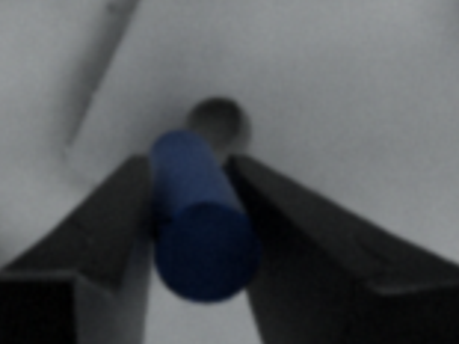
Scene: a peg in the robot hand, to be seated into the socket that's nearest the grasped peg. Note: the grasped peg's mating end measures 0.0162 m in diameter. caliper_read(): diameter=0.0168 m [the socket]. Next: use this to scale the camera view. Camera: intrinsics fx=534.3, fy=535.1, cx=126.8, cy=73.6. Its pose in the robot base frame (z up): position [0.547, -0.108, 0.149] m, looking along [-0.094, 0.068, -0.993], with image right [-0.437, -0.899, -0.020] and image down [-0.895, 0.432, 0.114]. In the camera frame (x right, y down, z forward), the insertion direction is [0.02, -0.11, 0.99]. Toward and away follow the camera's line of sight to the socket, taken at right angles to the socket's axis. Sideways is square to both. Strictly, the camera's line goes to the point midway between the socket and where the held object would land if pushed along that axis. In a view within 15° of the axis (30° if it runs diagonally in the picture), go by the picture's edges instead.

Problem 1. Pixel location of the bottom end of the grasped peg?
[180, 161]

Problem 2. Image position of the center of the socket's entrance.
[217, 131]

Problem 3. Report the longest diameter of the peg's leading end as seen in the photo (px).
66 px

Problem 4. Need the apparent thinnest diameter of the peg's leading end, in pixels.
64 px

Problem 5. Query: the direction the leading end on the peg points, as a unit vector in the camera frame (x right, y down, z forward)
[0.00, -0.12, 0.99]

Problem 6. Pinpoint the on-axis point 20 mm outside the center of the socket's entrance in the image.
[231, 153]

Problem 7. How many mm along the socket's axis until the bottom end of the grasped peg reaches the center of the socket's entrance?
Can't tell exactly at this size: probably 0 to 8 mm. A closer look would settle it.

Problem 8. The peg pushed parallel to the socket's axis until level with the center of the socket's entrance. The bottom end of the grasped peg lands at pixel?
[179, 159]

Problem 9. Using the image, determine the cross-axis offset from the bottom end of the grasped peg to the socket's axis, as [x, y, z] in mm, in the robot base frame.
[2.1, -11.3, 0.0]

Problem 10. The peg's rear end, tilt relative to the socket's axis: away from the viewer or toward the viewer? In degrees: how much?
away, 1°

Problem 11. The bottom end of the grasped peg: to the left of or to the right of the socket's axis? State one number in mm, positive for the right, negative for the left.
-11

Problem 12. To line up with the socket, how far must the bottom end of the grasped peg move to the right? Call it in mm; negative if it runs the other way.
11

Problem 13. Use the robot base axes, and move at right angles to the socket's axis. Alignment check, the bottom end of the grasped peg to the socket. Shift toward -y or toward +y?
-y

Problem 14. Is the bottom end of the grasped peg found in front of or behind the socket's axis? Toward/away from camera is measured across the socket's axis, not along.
behind

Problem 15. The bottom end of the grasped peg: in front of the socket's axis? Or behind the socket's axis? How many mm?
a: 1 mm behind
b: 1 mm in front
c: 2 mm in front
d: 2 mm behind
d

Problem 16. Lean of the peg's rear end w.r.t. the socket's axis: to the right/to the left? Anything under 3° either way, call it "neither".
neither

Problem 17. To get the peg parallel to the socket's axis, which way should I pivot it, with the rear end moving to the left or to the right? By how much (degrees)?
left, 1°

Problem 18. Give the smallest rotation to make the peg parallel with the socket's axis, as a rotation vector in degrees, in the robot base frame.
[-1, 1, 0]
